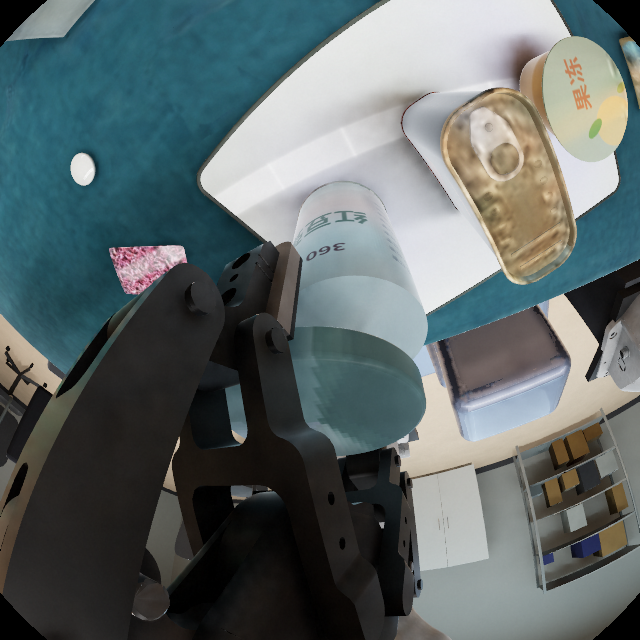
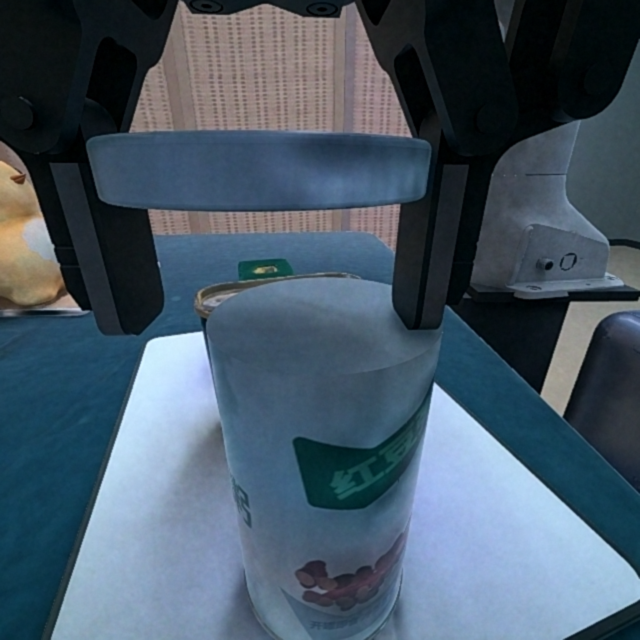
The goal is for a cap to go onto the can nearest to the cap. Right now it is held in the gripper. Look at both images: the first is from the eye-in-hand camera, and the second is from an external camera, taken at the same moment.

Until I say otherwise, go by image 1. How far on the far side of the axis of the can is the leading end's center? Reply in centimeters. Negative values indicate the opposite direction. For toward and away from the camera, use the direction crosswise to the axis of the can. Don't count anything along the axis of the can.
-0.76
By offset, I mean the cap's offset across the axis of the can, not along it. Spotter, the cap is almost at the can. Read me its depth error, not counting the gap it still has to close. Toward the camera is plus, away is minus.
+7.6 mm
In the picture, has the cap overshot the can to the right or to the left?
It has overshot to the left.
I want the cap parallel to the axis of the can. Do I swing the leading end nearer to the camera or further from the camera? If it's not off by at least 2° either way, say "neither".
neither
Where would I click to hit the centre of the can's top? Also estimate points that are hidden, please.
(351, 339)
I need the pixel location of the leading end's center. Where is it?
(319, 396)
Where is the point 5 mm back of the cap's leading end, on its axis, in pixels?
(319, 409)
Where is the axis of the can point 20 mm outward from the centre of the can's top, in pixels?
(353, 378)
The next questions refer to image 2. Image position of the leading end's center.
(271, 193)
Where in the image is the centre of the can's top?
(324, 311)
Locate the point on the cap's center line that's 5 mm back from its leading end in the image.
(270, 169)
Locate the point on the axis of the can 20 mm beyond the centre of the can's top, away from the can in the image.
(323, 240)
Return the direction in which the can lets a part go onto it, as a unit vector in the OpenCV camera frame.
[0.01, 0.91, 0.41]
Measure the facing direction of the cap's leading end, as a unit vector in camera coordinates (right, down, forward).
[0.00, 0.91, 0.42]
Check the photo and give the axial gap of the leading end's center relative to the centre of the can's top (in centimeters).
3.22 cm
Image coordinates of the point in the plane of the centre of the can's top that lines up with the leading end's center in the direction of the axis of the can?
(280, 323)
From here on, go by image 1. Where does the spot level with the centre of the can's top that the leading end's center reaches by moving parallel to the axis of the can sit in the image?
(322, 327)
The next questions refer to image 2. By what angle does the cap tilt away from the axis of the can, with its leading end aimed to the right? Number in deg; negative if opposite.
-1
